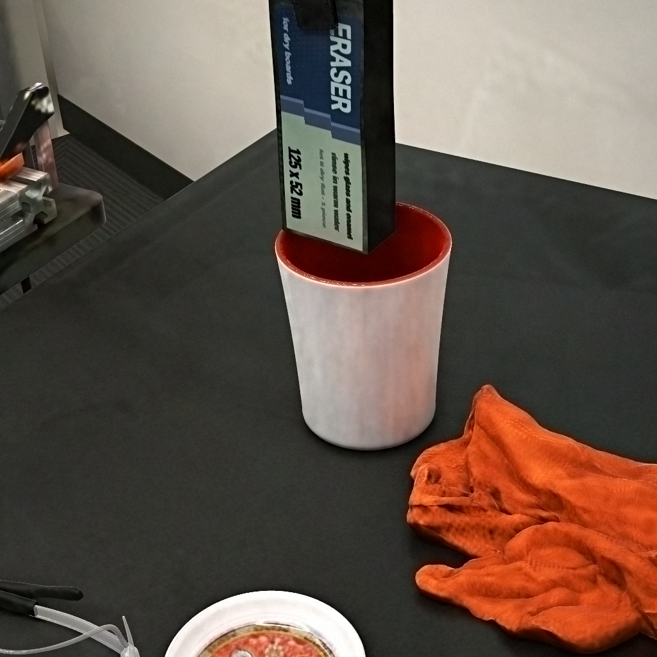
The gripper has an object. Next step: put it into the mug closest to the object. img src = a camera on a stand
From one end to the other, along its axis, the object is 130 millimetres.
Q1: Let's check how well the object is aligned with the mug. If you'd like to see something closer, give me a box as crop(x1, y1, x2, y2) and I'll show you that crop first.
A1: crop(190, 60, 530, 400)
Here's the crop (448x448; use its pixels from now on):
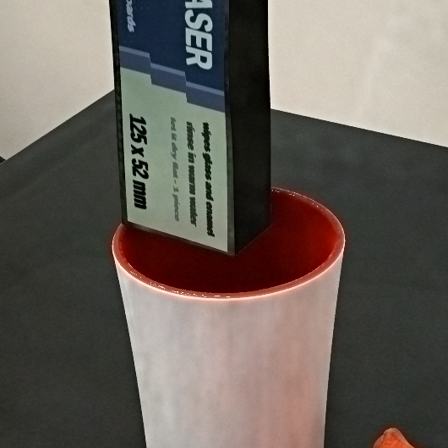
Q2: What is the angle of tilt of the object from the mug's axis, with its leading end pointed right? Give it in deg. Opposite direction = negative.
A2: 0
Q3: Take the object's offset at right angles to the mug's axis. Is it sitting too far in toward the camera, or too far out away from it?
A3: Too far out away from it
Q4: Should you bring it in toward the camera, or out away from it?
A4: In toward the camera
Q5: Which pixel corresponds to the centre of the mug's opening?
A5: [228, 236]
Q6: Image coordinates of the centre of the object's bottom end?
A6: [195, 225]
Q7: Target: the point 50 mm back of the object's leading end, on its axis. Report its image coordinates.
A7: [190, 107]
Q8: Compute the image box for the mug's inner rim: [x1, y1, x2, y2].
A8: [120, 186, 335, 291]
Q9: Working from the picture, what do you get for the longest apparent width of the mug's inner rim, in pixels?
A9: 216 px
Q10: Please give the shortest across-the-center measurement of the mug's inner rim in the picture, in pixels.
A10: 105 px
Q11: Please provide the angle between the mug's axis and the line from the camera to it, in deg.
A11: 61°
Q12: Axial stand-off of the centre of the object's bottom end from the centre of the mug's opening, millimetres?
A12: 3.1 mm
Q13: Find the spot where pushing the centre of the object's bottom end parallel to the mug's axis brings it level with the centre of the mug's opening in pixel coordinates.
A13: [195, 232]
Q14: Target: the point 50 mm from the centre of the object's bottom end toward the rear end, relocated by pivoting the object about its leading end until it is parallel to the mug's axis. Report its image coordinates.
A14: [189, 107]
